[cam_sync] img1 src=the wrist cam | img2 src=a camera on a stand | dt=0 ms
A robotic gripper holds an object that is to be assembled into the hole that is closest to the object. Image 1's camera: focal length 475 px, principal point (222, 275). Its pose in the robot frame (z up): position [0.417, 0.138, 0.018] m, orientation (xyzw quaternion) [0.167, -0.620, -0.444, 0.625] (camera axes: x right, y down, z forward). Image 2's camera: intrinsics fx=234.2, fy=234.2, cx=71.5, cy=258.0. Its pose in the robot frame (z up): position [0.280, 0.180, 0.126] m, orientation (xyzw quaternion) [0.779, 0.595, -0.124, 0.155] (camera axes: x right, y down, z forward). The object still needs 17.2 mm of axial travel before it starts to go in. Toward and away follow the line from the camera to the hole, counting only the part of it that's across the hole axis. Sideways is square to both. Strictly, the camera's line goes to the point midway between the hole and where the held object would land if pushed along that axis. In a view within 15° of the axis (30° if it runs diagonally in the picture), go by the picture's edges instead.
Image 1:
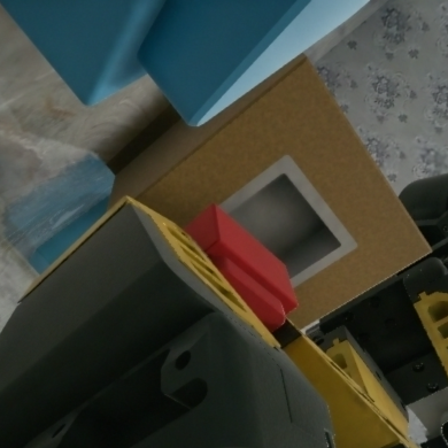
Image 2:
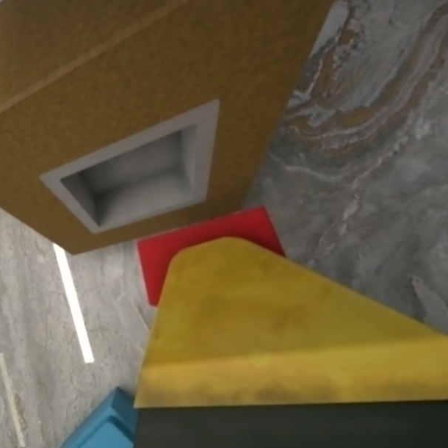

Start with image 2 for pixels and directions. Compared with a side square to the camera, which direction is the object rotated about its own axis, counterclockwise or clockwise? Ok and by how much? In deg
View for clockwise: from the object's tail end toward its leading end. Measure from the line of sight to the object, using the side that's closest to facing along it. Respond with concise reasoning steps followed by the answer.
Across its leading end, its midline runs from (147, 255) to (255, 227)
Square to the camera, that would run from (148, 255) to (255, 227)
So it's rolled about 1° clockwise
Answer: 1° clockwise

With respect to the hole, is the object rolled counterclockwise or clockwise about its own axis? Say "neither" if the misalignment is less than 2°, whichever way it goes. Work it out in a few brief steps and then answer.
Across its leading end, its midline runs from (147, 255) to (255, 227)
Matched to the hole, that would run from (147, 254) to (254, 229)
So it's rolled about 5° counterclockwise
Answer: Counterclockwise

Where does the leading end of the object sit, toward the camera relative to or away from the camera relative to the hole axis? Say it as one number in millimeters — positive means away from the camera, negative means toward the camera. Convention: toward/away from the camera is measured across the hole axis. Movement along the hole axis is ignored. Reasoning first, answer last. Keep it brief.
Image 2: leading end at (196, 242), hole at (133, 190)
Image 1: leading end at (212, 268), hole at (270, 241)
Let g be the gap along the axis, d the offset away from image 2's camera, and s the offset to the right in image 2
s ≈ 13.7 mm
In image 2 it looks 21.9 mm out along the axis: 0.84 g + 0.54 d - 0.06 s = 21.9
In image 1 it looks 2.9 mm out along the axis: 0.56 g - 0.75 d + 0.34 s = 2.9
Solving: g = 17.3 mm, d = 15.2 mm
Answer: 15.2

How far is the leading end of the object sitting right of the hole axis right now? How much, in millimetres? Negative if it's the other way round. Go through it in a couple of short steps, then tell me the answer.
Leading end at (196, 242), hole at (133, 190)
Gap along the axis ≈ 17.2 mm
Pushed straight in, it lands at (182, 198)
Its miss has a component of 44.8 px right
Scale that way ≈ 3.26 px/mm
Offset = 44.8 / 3.26 = 13.7 mm
Answer: 13.7

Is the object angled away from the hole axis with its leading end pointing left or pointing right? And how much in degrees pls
1° right
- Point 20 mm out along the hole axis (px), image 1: (280, 277)
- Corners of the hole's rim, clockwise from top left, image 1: (195, 237), (284, 171), (342, 245), (258, 299)
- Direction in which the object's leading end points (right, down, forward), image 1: [-0.09, -0.59, 0.80]
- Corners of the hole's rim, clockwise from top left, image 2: (58, 179), (197, 122), (193, 199), (99, 227)
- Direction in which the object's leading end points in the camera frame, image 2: [-0.09, -0.94, 0.34]
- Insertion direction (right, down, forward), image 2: [-0.11, -0.93, 0.34]
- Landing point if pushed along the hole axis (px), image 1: (209, 237)

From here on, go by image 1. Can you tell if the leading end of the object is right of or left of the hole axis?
Left
